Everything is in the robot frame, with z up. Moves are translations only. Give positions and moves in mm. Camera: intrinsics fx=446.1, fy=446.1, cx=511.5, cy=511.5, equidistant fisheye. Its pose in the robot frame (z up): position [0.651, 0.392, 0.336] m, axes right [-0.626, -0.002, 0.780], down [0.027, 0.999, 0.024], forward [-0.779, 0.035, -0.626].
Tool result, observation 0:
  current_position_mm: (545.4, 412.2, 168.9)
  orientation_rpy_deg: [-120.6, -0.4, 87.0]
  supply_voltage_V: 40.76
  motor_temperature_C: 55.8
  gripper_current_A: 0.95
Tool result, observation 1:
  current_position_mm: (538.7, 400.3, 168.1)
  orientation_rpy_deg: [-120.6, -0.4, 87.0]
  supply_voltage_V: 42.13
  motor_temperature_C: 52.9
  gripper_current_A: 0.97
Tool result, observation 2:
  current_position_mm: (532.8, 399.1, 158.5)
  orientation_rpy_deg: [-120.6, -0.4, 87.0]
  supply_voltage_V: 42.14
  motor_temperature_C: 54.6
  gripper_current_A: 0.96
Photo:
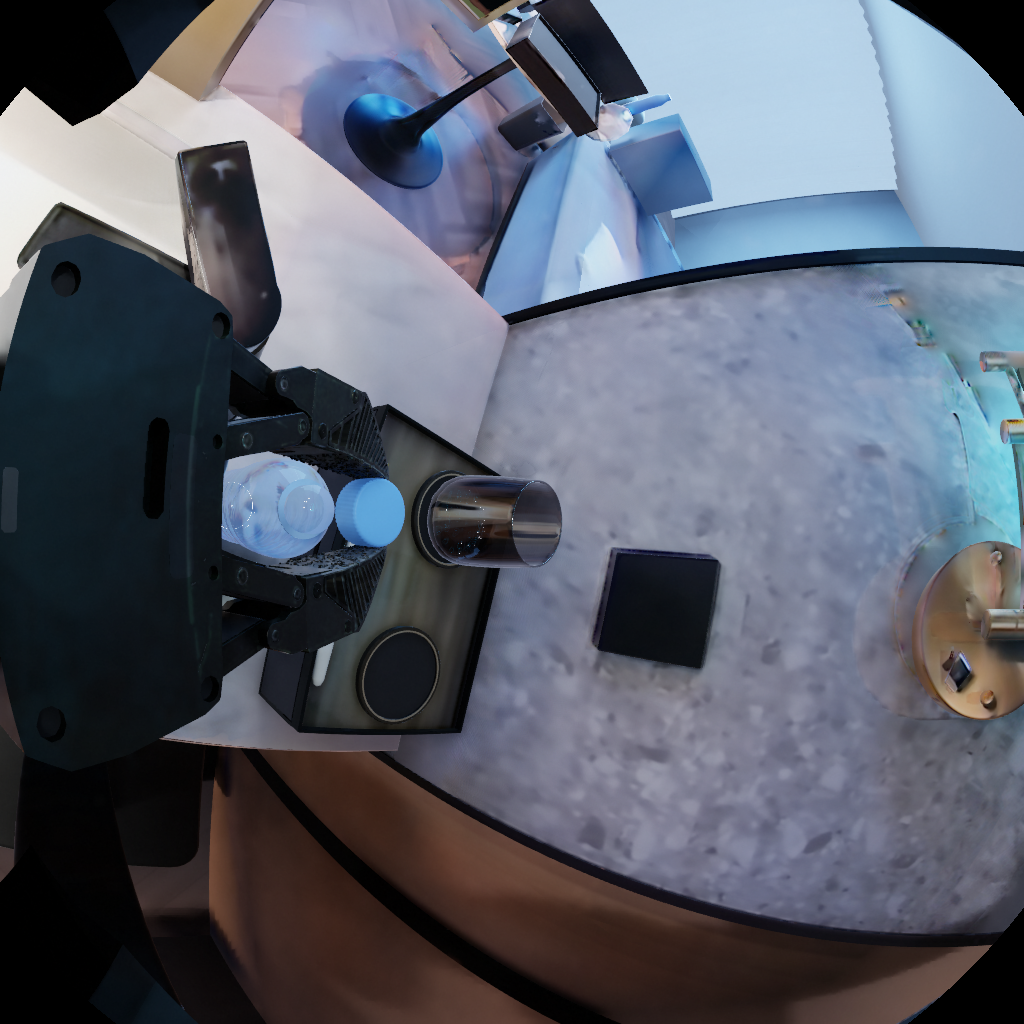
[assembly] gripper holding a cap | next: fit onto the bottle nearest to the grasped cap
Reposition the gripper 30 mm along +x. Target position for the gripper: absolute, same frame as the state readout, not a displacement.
(562.8, 399.1, 158.5)
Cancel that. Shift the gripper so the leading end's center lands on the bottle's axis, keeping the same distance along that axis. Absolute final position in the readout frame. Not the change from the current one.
(539.7, 398.4, 158.5)
